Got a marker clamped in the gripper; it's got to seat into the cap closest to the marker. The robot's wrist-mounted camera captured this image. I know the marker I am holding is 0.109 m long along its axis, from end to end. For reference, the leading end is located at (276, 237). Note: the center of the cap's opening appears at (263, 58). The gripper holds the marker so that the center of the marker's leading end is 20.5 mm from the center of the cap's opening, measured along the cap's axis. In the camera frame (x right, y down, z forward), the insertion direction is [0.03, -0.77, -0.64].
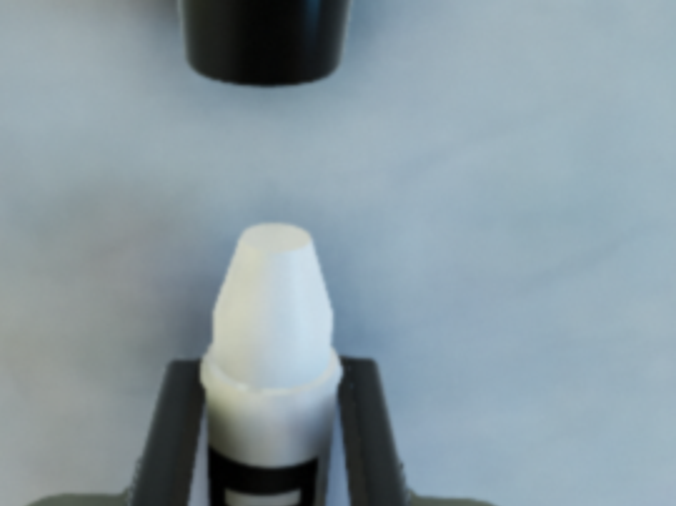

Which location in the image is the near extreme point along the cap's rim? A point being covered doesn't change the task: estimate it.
(261, 84)
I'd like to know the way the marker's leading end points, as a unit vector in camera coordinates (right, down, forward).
[0.03, -0.87, -0.50]
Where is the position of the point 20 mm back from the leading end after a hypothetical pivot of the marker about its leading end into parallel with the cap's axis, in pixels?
(270, 364)
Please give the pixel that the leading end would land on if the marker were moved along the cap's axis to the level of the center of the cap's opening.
(282, 69)
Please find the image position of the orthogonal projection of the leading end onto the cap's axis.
(259, 221)
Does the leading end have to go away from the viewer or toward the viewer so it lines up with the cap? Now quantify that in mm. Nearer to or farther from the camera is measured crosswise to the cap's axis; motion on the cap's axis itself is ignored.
away, 3.1 mm
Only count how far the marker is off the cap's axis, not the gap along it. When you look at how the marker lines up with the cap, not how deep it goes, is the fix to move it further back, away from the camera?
Yes
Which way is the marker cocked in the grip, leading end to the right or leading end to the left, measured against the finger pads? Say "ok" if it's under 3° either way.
ok
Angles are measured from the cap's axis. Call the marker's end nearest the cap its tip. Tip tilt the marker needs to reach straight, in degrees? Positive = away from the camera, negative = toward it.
-9.6°
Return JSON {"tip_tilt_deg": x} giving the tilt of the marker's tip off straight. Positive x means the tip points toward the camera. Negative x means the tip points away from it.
{"tip_tilt_deg": -9.6}
